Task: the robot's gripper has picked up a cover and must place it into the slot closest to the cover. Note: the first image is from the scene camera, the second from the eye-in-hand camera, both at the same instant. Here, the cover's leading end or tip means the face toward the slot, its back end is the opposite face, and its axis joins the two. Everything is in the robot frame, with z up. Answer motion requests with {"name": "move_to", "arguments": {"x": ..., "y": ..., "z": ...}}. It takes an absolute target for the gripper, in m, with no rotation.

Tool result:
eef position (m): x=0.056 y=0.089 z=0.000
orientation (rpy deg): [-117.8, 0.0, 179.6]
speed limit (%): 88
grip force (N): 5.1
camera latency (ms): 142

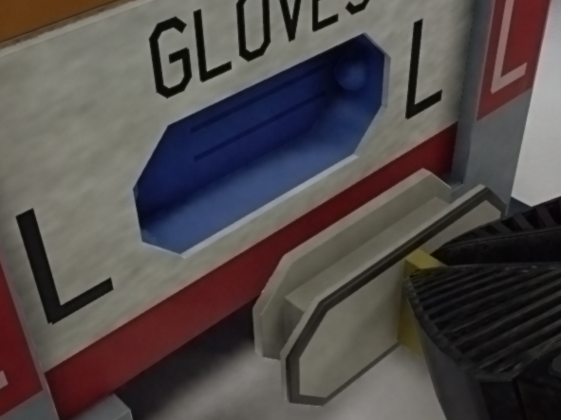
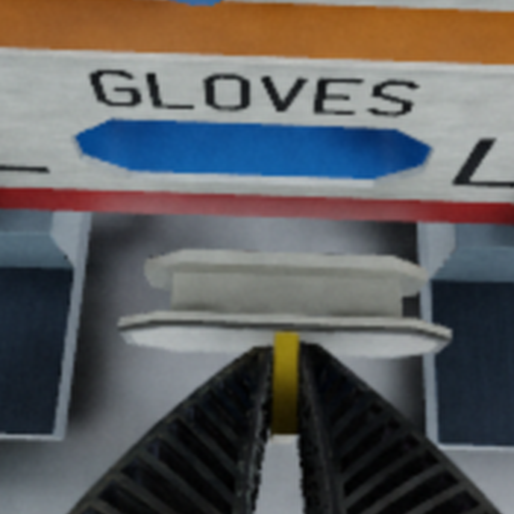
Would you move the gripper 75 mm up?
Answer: {"name": "move_to", "arguments": {"x": 0.056, "y": 0.089, "z": 0.075}}
